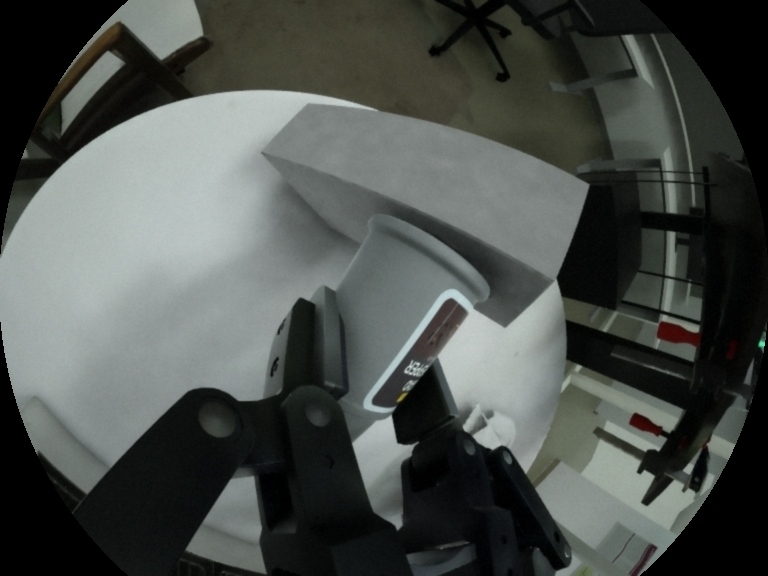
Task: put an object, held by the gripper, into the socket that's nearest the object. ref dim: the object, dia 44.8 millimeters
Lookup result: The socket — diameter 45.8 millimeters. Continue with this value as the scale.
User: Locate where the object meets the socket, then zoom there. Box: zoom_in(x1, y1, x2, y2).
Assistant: zoom_in(260, 70, 610, 420)
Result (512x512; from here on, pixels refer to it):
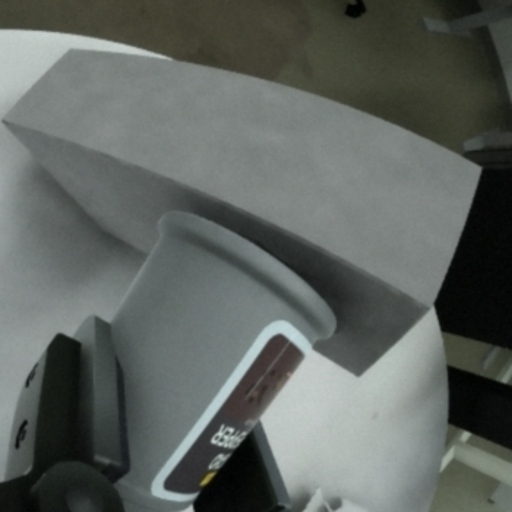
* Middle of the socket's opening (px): (267, 283)
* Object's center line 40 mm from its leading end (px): (148, 418)
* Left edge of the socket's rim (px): (192, 235)
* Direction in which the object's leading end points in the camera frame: [0.57, -0.82, -0.02]
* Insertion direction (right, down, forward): [0.56, -0.82, 0.09]
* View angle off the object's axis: 79.0°
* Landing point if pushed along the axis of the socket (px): (258, 258)
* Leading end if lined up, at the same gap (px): (260, 293)
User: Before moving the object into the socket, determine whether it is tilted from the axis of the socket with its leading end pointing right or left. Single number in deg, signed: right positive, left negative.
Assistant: 0.9
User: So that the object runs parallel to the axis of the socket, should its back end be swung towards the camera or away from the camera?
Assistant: Towards
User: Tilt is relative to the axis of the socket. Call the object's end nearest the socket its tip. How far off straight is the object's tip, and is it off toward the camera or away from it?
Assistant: 5.7°, toward the camera
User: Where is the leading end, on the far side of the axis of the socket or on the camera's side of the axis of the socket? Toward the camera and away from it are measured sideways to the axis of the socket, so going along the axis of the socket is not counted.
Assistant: Camera's side
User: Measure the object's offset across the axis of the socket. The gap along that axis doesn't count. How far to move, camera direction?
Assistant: 13 mm away from the camera.
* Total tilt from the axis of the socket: 5.7°
